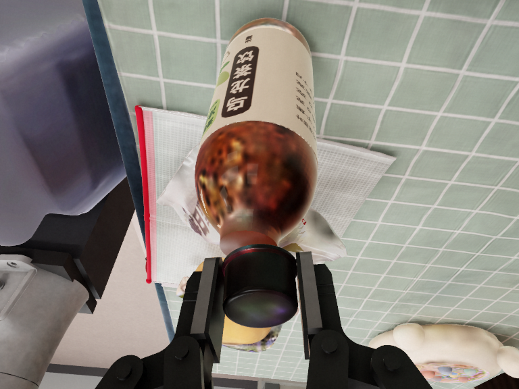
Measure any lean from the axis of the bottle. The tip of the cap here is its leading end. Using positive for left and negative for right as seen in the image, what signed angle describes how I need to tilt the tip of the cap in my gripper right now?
-4.1°
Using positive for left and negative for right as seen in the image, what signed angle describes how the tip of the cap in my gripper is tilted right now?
4.1°
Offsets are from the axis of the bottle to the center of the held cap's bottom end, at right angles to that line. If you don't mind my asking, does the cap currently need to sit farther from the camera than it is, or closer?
closer
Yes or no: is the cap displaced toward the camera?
No
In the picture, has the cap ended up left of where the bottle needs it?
No
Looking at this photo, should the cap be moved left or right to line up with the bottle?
It should be moved left.
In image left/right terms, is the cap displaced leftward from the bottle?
No
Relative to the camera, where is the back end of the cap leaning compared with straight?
Toward the camera
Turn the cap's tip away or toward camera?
toward
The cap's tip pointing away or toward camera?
away
